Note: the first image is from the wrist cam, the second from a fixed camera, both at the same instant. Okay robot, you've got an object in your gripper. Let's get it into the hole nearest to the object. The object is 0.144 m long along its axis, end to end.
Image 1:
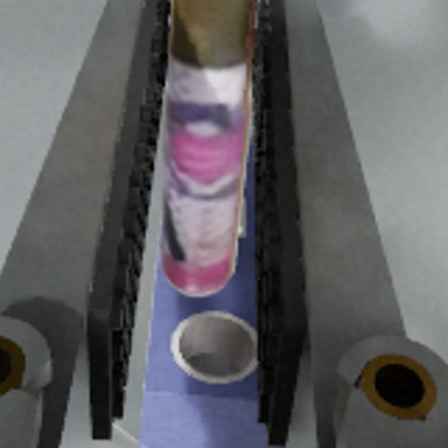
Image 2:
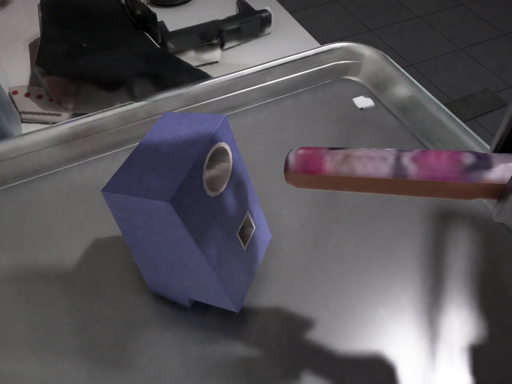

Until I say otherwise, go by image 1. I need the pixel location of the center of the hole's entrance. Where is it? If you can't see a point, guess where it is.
[216, 346]
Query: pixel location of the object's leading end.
[197, 275]
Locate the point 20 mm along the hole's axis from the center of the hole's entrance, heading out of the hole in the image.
[226, 301]
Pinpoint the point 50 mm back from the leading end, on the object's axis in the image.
[206, 126]
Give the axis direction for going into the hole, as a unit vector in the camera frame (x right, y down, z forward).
[-0.11, 0.73, 0.67]
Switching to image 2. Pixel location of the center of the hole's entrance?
[218, 169]
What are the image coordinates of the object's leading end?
[289, 166]
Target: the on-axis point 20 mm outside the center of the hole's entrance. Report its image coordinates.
[266, 174]
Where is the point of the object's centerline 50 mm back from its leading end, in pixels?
[441, 174]
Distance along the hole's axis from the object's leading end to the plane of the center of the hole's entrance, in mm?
26 mm
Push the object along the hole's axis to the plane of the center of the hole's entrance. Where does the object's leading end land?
[228, 160]
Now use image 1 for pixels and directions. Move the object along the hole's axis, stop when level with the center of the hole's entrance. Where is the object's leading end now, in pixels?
[187, 334]
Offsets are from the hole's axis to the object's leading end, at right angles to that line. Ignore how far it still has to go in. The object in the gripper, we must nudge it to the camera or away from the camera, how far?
To the camera, 2 mm.
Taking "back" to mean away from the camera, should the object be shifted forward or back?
forward
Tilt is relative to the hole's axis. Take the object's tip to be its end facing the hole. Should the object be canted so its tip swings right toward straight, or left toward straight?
Left
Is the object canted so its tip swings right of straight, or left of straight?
Right
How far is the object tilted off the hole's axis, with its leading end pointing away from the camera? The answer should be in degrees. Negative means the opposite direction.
1.2
